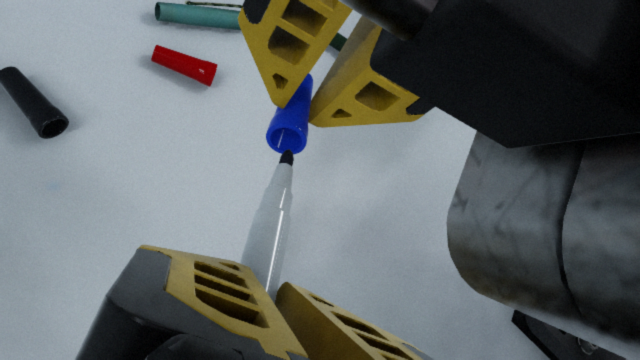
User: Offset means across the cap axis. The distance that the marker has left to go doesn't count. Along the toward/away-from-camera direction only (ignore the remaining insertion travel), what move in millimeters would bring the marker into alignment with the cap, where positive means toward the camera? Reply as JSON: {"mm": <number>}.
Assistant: {"mm": 4}
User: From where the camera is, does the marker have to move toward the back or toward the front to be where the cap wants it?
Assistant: front
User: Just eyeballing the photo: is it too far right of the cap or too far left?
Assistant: It's too far right.
